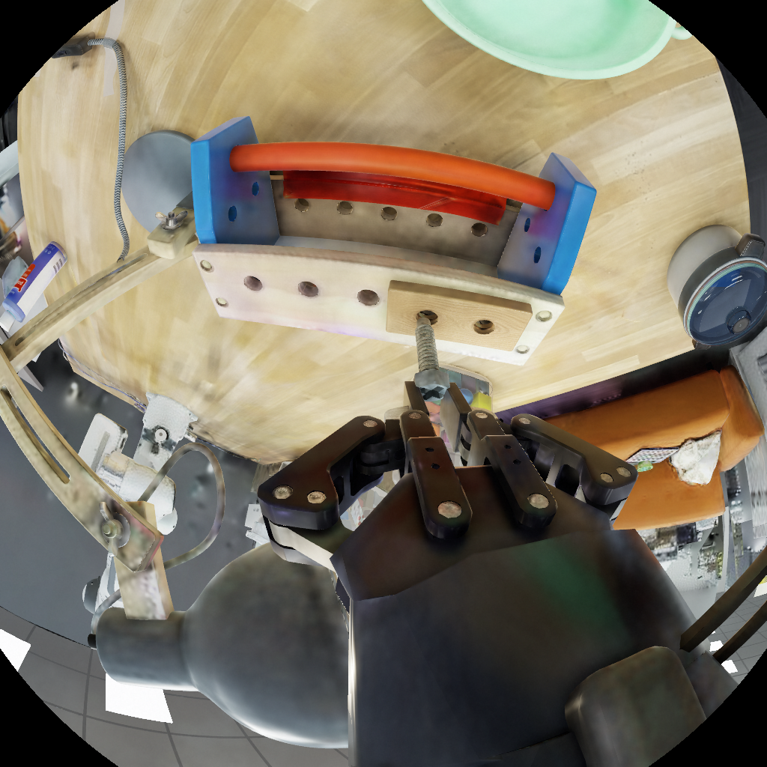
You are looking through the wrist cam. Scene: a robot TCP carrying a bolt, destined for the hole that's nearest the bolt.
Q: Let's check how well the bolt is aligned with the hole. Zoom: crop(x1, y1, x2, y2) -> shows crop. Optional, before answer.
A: crop(380, 280, 480, 380)
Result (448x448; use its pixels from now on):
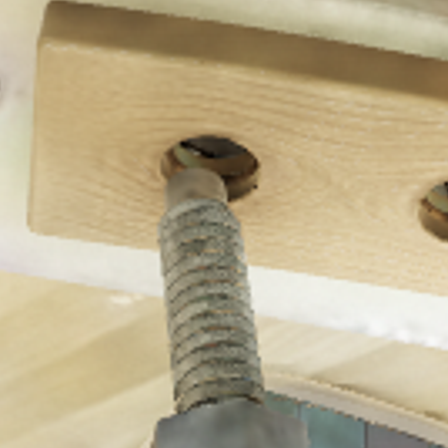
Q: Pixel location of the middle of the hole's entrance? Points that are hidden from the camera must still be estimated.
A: [210, 171]
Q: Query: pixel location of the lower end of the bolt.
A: [193, 186]
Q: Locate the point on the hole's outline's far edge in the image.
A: [207, 203]
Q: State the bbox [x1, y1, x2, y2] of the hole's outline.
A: [162, 137, 259, 204]
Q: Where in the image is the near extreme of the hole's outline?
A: [214, 137]
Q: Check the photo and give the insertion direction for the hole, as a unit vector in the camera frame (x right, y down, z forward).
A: [0.15, -0.85, 0.50]
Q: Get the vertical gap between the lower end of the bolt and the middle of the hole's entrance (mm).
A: 2.4
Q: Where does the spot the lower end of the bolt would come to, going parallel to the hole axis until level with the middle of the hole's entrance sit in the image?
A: [195, 173]
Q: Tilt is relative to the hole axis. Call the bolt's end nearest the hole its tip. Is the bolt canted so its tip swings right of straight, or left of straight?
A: Left
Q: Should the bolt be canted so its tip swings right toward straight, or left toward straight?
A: Right
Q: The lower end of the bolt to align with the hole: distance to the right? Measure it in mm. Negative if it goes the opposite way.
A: 2.2
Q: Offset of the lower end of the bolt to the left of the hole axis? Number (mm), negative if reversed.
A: 2.2
